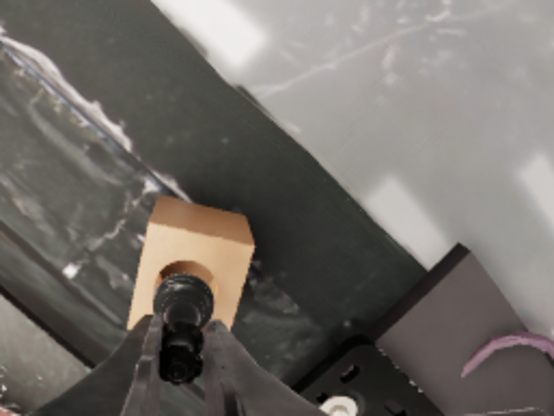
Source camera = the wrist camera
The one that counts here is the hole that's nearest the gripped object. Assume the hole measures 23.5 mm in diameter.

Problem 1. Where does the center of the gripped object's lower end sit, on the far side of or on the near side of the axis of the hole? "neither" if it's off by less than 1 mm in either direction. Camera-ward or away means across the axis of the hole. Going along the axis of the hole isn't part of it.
Near side
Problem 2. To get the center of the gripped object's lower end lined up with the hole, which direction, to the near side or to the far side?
Far side
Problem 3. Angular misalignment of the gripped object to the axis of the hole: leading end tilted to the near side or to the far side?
Near side
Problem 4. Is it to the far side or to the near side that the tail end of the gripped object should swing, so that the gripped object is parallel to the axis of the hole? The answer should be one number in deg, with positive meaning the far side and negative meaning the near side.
-3
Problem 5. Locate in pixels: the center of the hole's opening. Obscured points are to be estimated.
(185, 290)
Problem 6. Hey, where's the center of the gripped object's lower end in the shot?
(183, 300)
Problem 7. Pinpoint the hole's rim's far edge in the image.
(183, 318)
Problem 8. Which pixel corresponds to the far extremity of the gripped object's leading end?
(181, 327)
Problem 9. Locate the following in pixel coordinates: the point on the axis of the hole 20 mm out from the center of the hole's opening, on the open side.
(183, 312)
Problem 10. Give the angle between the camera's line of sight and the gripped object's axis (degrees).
27
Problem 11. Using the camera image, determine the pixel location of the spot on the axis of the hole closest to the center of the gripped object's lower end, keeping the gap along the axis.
(182, 323)
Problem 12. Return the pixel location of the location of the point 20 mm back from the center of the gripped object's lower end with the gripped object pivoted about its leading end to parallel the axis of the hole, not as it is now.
(181, 329)
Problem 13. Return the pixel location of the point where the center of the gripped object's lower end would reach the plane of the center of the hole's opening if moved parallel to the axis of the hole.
(186, 269)
